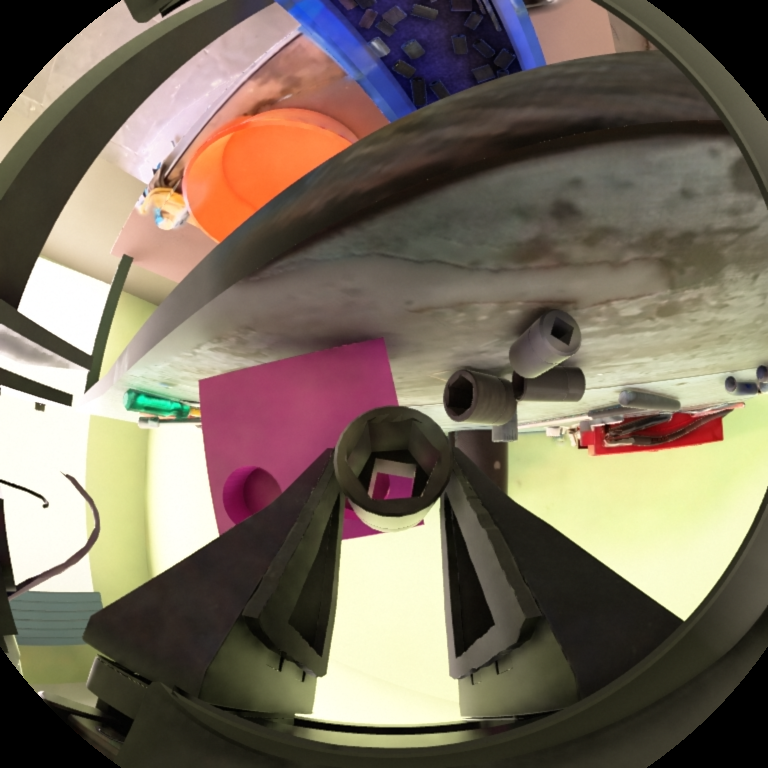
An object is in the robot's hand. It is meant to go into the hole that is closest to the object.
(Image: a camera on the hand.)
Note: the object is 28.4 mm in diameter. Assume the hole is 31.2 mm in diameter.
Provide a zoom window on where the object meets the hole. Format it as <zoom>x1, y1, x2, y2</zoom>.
<zoom>310, 350, 540, 580</zoom>
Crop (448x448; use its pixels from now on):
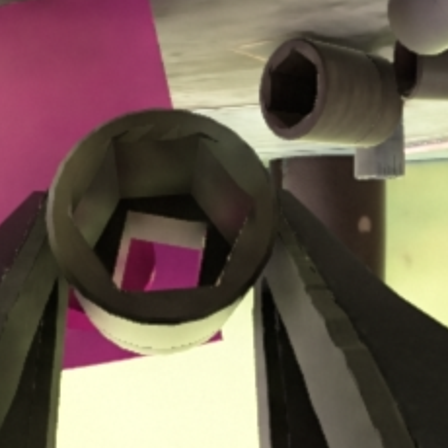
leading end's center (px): (159, 277)
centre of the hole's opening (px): (83, 260)
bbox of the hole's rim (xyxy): [13, 189, 155, 330]
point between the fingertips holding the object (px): (161, 221)
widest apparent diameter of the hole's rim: 143 px
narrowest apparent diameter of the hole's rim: 139 px
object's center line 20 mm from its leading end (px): (160, 247)
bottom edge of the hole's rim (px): (83, 330)
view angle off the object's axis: 12.7°
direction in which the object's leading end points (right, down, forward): [0.01, 0.53, 0.85]
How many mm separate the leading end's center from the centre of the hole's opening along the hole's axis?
Unclear when looking along the axis: about 14 to 29 mm. A side view would help.
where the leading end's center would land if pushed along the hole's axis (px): (158, 265)
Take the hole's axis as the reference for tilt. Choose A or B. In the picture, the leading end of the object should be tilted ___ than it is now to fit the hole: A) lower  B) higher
B
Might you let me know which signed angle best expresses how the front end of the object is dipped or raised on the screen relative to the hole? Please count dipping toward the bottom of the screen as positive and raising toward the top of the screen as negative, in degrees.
+18.7°
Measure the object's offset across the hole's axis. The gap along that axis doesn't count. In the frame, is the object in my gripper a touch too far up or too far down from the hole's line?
down
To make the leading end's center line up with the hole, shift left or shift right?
left
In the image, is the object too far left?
No
